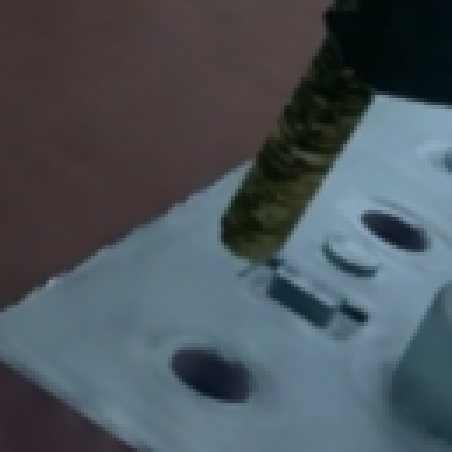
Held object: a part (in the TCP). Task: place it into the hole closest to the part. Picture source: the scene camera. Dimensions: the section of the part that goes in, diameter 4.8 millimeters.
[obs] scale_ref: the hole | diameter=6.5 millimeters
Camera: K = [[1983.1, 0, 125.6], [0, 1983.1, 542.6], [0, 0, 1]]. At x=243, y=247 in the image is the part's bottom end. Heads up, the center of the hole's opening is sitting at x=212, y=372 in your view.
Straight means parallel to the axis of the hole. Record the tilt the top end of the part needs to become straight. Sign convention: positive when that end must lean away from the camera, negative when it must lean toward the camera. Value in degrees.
4°
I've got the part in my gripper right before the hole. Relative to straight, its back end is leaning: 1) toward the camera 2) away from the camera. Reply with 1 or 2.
1
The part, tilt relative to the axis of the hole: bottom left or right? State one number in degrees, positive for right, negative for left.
-4
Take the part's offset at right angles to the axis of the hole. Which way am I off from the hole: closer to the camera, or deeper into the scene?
Closer to the camera.
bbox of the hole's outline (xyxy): [171, 345, 252, 400]
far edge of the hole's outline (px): x=221, y=353
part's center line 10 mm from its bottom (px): x=309, y=135
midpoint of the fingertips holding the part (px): x=385, y=0
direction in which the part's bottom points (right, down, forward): [-0.41, 0.66, 0.63]
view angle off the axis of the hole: 60 deg
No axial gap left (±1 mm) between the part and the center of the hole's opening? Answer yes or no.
no
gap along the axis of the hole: 0.0112 m
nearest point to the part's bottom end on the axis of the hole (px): x=273, y=249
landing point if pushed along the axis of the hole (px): x=183, y=371
